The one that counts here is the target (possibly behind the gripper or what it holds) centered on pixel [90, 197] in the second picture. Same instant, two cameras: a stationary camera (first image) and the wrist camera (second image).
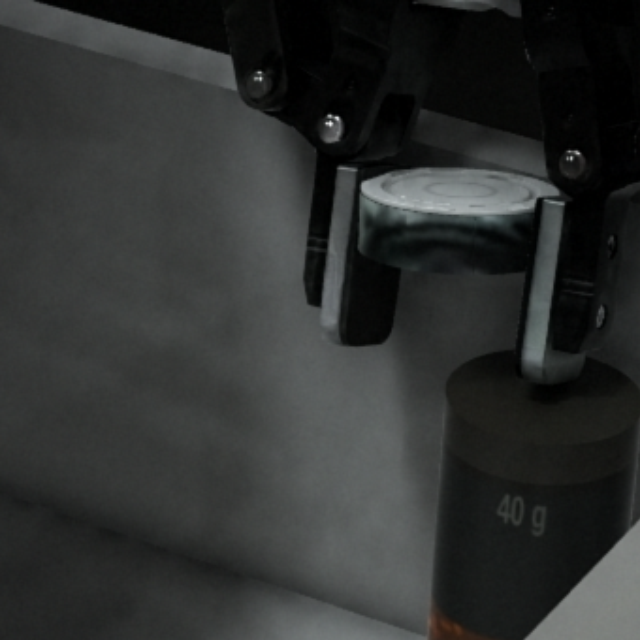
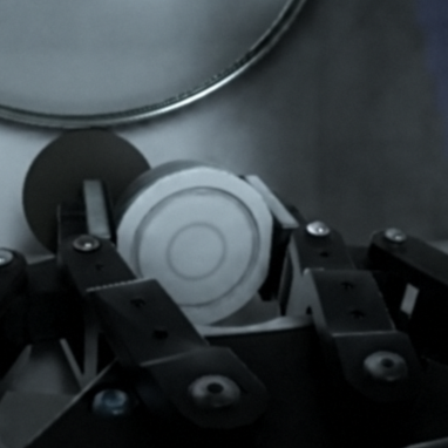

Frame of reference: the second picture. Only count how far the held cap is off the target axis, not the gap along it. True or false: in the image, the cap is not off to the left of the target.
True

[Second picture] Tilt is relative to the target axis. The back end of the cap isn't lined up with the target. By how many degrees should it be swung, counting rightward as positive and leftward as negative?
-7°

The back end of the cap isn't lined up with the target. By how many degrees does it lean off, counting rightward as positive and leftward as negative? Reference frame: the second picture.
+7°

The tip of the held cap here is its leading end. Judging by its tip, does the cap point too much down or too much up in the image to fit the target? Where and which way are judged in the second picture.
up

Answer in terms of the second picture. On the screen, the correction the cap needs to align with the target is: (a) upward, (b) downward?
(a) upward

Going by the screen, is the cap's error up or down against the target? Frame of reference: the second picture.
The error is down on the screen.

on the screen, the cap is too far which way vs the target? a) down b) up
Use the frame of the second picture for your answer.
a
